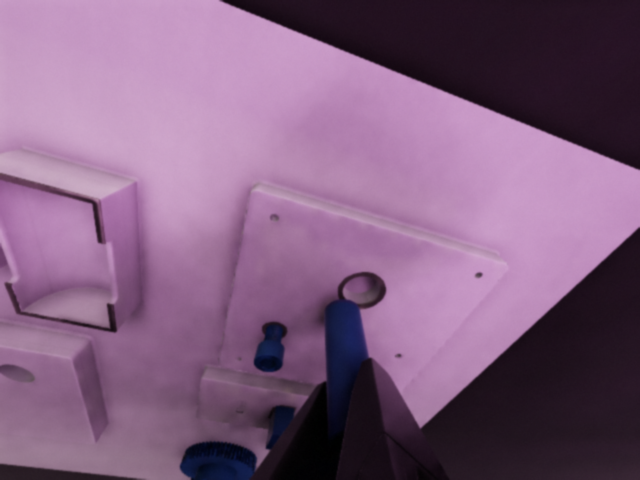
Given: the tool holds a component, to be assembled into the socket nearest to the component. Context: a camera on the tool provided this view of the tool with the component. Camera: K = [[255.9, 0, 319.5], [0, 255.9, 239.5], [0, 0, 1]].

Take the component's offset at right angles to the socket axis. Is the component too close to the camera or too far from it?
Too far

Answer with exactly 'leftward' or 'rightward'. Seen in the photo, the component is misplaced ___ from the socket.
leftward

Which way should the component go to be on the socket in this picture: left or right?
right

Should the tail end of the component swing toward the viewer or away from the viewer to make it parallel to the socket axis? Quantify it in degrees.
0 degrees

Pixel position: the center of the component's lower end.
(341,311)

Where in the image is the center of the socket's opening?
(361,291)

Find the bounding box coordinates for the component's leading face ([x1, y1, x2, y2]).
[323, 298, 359, 324]

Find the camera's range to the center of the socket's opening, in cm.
11.9 cm

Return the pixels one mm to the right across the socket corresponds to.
2.2

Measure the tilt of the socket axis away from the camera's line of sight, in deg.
43

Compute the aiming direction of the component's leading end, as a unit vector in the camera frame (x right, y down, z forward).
[-0.01, -0.51, 0.86]

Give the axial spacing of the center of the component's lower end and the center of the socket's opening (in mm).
5.5

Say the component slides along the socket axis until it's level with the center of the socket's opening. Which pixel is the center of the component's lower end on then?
(341,302)

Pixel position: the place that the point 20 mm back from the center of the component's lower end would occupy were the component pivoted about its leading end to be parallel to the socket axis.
(345,351)
